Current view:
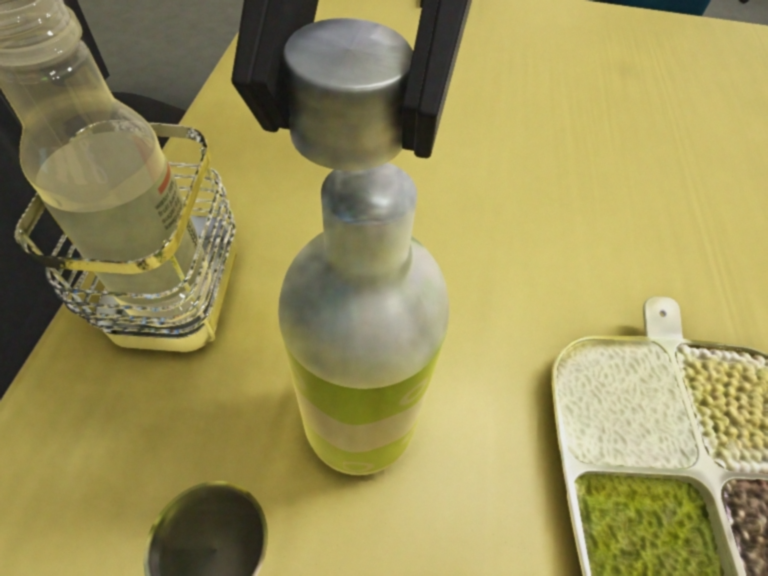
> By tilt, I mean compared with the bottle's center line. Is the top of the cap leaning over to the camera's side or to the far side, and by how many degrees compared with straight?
To the far side, 2 degrees.
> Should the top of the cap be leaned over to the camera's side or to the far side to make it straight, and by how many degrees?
To the camera's side, 2 degrees.
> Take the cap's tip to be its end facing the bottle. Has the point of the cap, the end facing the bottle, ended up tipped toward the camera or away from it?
Toward the camera
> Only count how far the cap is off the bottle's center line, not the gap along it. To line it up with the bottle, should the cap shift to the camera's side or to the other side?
the camera's side
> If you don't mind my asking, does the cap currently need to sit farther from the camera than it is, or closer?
closer
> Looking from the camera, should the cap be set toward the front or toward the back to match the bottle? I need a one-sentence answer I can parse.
It should be set toward the front.
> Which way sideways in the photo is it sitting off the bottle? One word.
left
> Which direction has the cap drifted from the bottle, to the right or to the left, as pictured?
It has drifted to the left.
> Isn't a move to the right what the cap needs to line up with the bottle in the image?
Yes
